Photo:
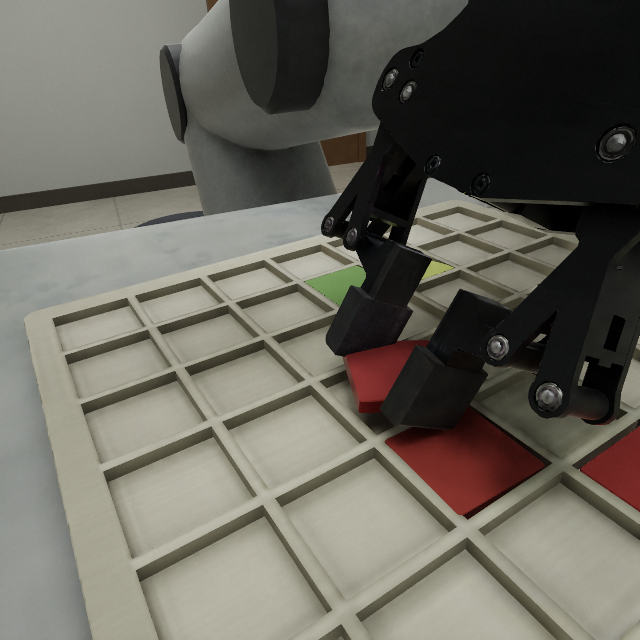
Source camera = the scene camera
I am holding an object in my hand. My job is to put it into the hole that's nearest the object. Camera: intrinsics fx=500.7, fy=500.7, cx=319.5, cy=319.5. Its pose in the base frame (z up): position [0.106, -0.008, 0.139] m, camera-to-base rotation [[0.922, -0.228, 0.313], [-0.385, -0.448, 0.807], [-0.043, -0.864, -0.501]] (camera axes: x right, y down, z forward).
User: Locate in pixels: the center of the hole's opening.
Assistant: [385, 388]
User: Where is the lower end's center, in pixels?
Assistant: [395, 378]
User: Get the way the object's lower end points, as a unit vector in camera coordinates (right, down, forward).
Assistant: [-0.05, 0.86, 0.51]
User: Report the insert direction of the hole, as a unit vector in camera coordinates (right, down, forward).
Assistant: [0.04, 0.86, 0.50]
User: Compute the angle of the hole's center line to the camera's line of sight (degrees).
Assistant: 52
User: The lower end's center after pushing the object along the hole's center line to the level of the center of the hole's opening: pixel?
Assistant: [395, 388]
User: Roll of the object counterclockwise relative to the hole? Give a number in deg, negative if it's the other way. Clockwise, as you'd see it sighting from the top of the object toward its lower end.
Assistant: -25
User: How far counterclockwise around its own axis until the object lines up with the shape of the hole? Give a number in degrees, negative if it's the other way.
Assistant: 25
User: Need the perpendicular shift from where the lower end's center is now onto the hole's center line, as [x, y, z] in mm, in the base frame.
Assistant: [-2.3, 1.5, 0.0]
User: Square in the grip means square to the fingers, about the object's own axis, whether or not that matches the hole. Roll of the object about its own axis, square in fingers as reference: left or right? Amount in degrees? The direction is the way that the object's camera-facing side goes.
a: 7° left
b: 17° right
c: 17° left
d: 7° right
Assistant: c
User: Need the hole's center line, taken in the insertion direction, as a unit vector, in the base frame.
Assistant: [0.00, 0.00, -1.00]
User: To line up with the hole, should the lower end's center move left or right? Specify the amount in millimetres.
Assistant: 2.7 mm left
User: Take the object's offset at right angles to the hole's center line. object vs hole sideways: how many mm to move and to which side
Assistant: 2.7 mm, left
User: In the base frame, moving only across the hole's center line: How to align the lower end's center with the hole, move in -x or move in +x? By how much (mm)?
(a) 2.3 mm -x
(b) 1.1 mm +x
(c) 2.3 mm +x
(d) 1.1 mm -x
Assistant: a
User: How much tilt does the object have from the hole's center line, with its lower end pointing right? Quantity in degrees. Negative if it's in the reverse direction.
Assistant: -6
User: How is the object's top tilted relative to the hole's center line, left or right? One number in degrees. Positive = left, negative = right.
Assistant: -6
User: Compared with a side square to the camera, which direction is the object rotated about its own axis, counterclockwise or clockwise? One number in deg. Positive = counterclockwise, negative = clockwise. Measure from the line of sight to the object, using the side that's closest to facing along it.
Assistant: 21
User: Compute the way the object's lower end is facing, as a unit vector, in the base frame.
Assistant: [-0.08, 0.05, -1.00]
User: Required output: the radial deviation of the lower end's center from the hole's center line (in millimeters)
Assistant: 2.7
